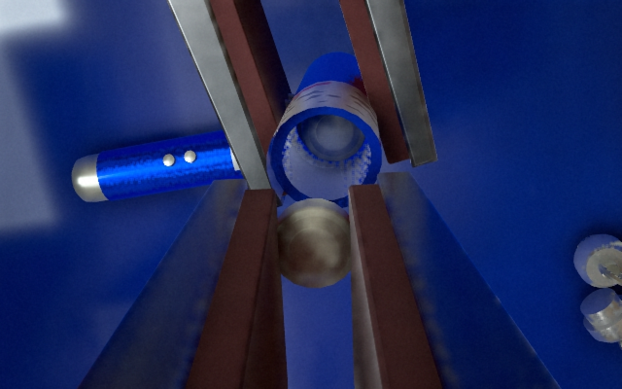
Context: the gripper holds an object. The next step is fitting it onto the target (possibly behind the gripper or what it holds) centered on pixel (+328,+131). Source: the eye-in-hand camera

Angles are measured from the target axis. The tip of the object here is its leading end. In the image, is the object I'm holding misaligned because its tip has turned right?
No
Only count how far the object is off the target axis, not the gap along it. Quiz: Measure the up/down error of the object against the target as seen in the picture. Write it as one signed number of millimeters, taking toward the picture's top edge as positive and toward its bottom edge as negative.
-6 mm
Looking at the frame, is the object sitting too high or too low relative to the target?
Too low
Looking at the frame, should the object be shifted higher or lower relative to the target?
Higher
